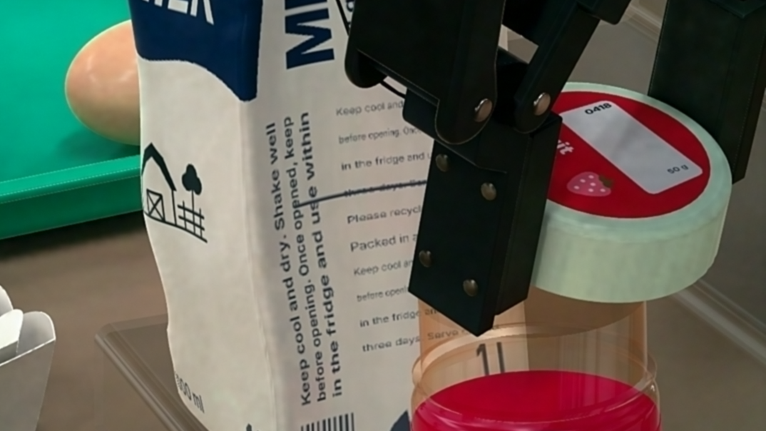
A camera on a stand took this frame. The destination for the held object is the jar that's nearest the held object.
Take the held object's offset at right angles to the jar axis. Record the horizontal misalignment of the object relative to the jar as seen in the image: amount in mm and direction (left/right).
12.2 mm right

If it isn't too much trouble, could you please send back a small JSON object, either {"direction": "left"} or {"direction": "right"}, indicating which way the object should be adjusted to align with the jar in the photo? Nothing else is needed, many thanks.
{"direction": "left"}

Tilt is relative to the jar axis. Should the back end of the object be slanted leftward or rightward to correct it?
It should be slanted leftward.

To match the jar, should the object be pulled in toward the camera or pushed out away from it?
Pulled in

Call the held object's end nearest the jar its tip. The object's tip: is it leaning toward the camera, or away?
away
